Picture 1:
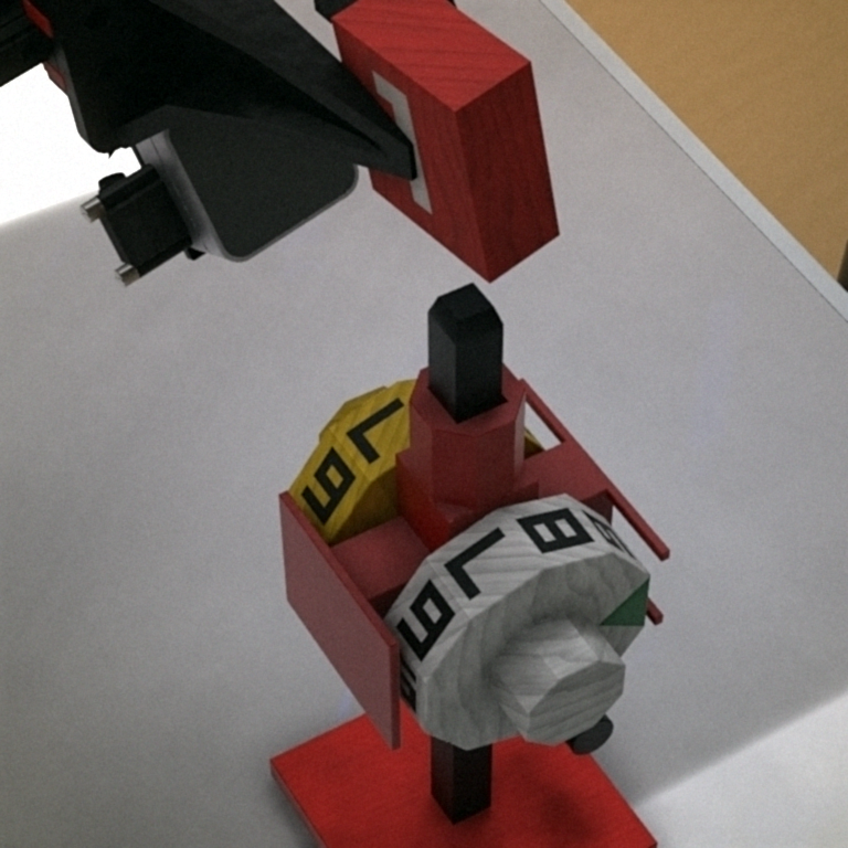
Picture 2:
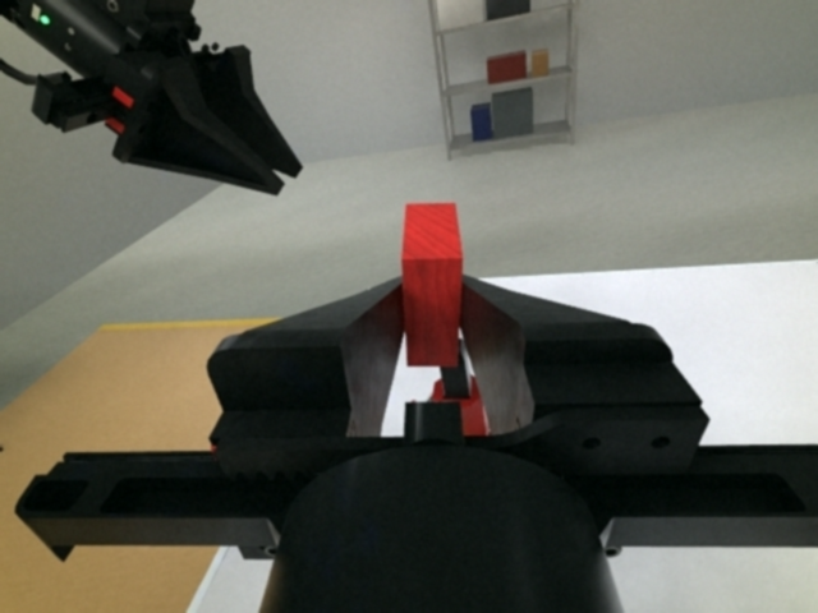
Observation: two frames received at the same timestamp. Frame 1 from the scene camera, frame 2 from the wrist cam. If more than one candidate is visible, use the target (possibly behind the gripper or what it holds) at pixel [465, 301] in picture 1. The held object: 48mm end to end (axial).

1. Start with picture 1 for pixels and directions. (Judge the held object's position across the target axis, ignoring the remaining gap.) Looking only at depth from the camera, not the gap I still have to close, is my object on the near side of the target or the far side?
It's on the far side.

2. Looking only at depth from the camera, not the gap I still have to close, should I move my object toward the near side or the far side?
Toward the near side.

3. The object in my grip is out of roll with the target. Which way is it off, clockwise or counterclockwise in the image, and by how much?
Counterclockwise, by 13°.

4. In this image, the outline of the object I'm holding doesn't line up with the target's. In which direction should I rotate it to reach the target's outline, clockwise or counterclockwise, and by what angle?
Clockwise, 13°.

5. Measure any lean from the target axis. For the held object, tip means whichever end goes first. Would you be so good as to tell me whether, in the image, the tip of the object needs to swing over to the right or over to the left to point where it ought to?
It needs to swing 9° over to the left.

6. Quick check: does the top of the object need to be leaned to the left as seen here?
No.

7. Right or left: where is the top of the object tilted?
left

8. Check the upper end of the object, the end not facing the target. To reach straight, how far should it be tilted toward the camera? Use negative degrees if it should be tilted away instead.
-3°

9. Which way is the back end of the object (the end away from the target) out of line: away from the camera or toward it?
Toward it

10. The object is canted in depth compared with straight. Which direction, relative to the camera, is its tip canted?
Away from the camera
